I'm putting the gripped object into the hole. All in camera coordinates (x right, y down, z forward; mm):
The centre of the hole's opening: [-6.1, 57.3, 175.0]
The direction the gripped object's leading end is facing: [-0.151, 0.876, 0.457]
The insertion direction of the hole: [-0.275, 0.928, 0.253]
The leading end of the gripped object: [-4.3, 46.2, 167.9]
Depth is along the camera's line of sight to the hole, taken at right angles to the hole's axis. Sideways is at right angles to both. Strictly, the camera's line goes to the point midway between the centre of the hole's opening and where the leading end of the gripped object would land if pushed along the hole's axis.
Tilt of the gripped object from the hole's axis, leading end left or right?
Right
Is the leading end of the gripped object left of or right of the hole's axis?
Left
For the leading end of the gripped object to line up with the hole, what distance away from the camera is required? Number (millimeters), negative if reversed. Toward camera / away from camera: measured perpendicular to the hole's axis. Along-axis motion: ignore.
4
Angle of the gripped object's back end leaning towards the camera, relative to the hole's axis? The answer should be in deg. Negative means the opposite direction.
13
